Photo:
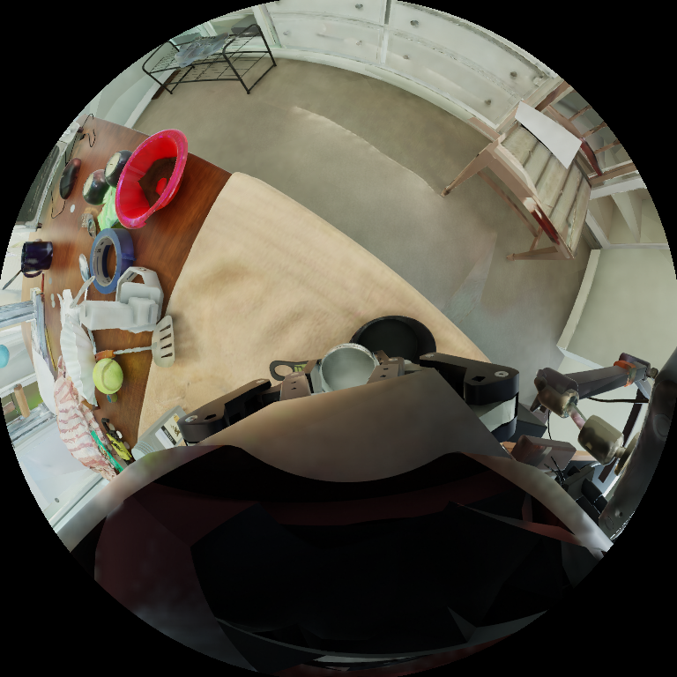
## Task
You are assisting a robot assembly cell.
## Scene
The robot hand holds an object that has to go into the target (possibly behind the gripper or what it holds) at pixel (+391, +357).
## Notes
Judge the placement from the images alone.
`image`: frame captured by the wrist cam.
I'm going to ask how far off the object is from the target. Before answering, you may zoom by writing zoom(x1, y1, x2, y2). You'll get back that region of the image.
zoom(190, 200, 450, 460)
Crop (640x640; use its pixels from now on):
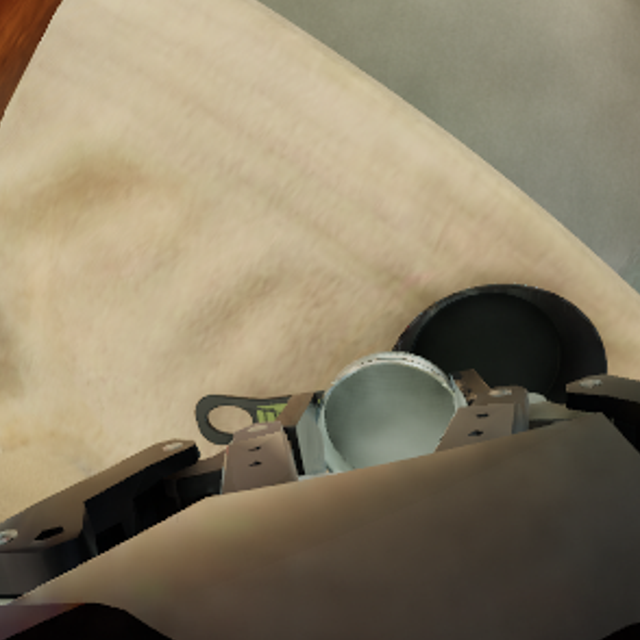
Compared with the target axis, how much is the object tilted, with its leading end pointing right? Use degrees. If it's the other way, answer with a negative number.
0
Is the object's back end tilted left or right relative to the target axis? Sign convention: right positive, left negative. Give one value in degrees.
0
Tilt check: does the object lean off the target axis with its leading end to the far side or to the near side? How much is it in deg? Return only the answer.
1° to the near side
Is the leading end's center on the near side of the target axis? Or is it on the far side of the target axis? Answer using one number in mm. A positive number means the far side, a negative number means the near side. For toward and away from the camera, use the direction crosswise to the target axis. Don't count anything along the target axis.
-18.0
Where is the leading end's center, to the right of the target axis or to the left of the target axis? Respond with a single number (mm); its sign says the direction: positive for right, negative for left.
-37.0
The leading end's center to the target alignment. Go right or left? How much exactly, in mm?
37.0 mm right
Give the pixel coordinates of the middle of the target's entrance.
[497, 387]
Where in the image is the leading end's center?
[392, 417]
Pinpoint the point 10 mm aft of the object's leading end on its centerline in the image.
[391, 430]
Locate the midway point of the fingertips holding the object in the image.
[389, 413]
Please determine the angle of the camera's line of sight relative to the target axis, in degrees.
20
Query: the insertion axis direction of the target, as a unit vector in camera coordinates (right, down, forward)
[0.06, -0.23, 0.97]
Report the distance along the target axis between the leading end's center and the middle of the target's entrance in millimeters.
52.7 mm
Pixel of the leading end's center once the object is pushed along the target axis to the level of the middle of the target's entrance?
[394, 369]
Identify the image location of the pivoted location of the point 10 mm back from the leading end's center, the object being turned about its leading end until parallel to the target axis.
[391, 430]
